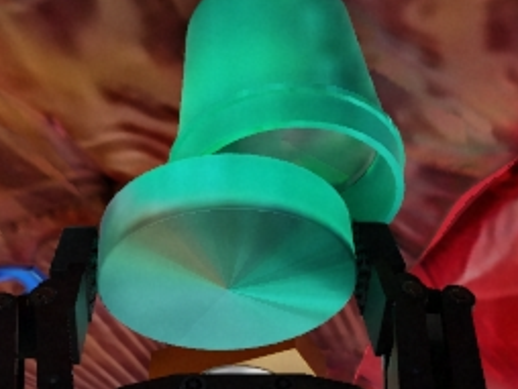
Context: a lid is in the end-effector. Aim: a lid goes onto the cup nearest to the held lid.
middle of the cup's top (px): x=289, y=202
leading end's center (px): x=225, y=237
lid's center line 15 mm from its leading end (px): x=227, y=288
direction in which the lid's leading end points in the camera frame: [-0.03, -0.67, 0.74]
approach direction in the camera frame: [-0.03, -0.67, 0.75]
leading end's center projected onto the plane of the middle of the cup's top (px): x=225, y=227

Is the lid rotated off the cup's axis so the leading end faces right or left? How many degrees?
0°

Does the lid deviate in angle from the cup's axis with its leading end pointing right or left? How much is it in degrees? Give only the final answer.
0°

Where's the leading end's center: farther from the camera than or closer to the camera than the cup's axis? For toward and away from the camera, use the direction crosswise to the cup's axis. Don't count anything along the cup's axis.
farther

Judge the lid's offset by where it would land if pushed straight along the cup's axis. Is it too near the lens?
No
